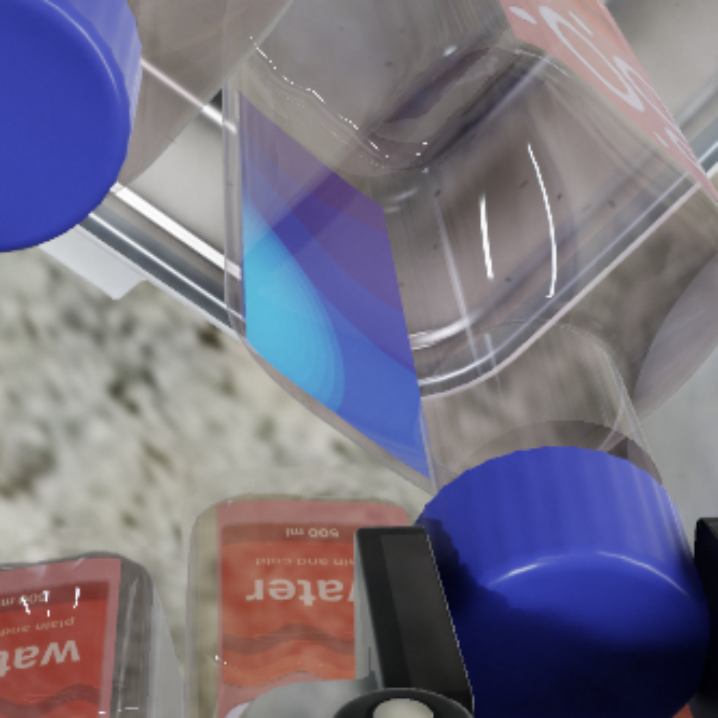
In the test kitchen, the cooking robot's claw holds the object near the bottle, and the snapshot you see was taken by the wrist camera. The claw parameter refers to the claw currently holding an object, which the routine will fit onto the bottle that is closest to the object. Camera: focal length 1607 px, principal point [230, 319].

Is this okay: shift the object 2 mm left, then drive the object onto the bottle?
No. That move goes the wrong way. Tilt the object's tail end 2° towards the camera, pivoting on its leading end. Move the object 2 mm right. Then slide it straight on.
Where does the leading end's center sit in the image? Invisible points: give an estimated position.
[543, 556]
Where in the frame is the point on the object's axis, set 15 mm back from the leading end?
[567, 653]
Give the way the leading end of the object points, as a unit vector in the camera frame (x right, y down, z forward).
[0.00, -0.55, 0.84]
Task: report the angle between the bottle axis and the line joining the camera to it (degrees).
40°
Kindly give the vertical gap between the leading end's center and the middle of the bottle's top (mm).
7 mm
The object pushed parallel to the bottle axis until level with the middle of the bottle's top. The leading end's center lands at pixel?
[533, 519]
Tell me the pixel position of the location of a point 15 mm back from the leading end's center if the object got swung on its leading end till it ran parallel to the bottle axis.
[568, 649]
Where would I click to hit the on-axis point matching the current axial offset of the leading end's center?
[561, 549]
